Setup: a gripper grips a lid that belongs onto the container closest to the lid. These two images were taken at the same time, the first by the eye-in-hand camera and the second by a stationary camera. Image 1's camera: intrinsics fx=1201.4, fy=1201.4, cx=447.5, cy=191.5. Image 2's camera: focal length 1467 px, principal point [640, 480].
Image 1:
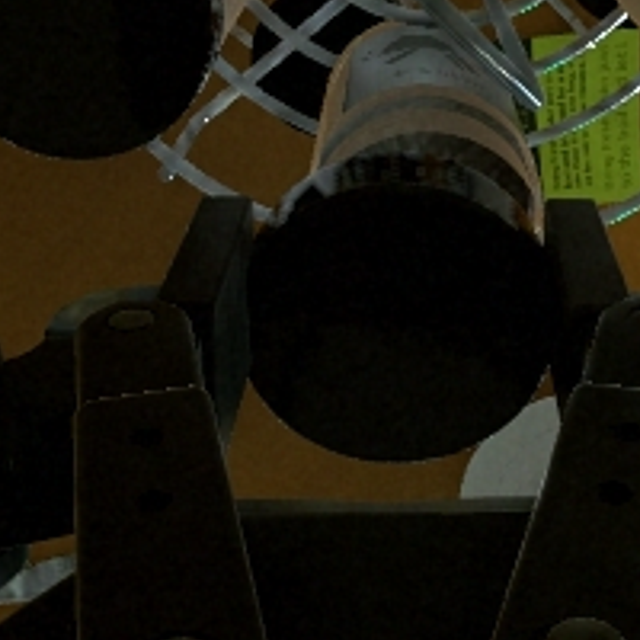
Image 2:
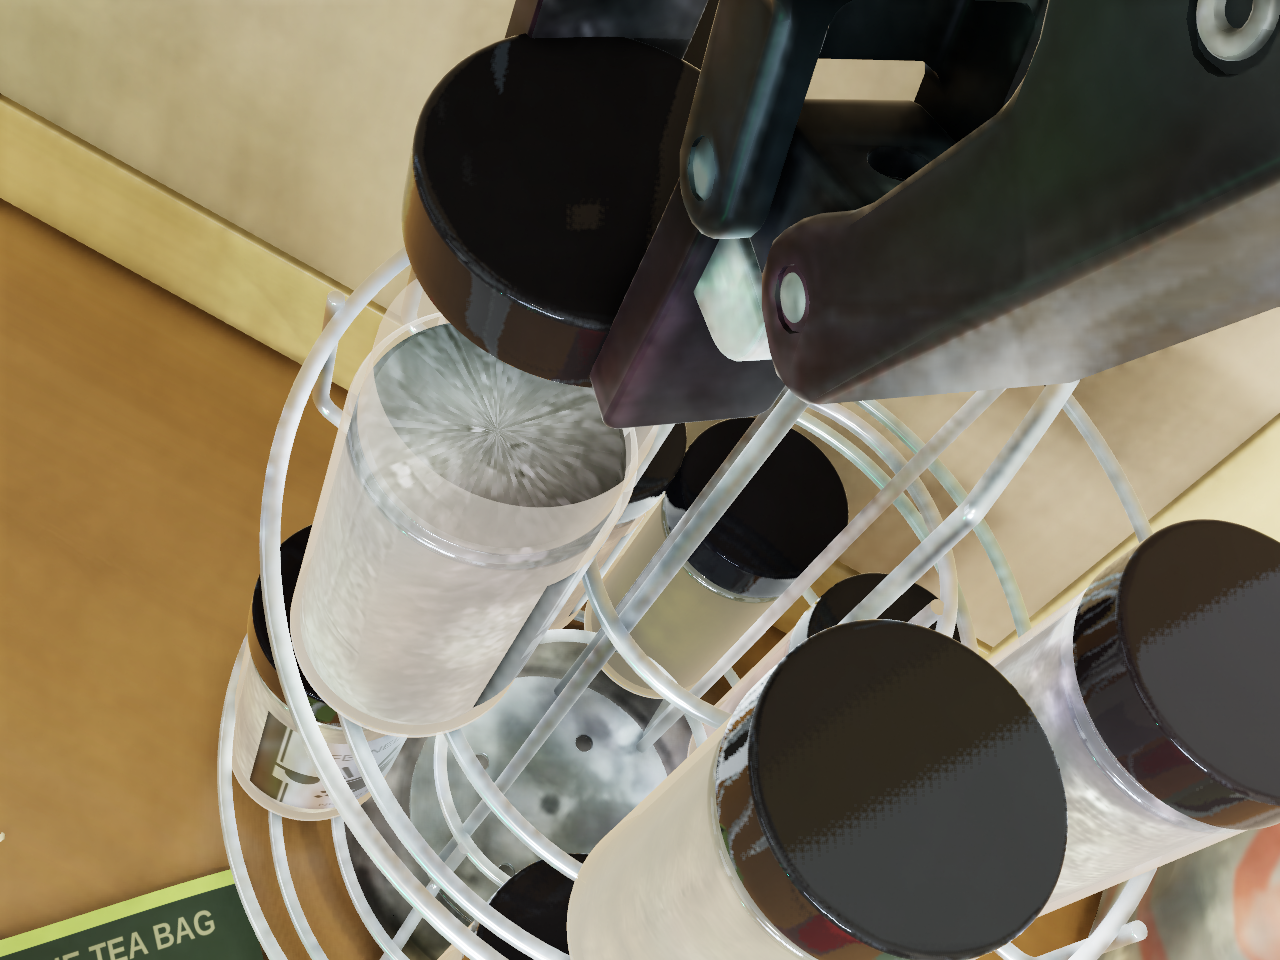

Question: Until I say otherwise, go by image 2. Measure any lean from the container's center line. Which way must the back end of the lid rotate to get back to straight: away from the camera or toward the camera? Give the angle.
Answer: Away from the camera, 2°

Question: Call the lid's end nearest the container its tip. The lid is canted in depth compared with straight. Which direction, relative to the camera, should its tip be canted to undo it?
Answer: Toward the camera

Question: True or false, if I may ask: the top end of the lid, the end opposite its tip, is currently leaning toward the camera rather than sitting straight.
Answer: True

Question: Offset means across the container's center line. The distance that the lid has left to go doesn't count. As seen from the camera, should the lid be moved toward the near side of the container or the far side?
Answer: near

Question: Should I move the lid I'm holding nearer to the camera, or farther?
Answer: I should move it nearer.

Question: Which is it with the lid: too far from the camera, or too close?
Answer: Too far from the camera, 6 mm.

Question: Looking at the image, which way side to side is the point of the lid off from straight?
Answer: Right
